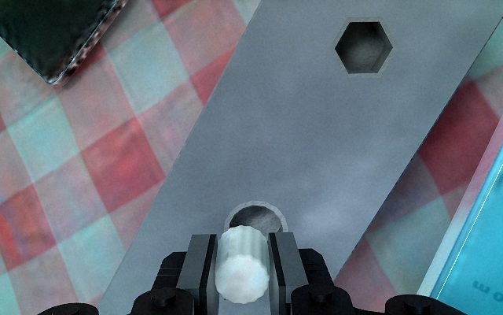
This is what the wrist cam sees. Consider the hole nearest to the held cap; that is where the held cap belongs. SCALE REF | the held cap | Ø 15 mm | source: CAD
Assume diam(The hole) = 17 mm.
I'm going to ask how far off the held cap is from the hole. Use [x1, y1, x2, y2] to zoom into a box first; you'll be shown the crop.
[160, 170, 300, 310]
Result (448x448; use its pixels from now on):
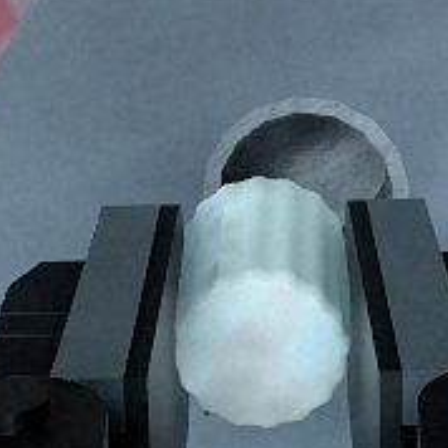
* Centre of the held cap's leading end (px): [264, 249]
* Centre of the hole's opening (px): [305, 195]
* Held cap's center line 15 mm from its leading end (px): [261, 332]
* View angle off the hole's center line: 21°
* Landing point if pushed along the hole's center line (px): [268, 192]
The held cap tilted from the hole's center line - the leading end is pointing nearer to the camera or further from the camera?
Nearer
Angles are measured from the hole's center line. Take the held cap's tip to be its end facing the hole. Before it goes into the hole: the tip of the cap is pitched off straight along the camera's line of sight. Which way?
Toward the lens
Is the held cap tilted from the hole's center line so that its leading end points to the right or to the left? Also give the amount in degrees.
Left, 1°
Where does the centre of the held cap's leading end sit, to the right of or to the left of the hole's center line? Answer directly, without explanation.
Left
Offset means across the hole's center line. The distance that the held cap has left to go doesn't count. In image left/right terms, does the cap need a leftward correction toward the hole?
No
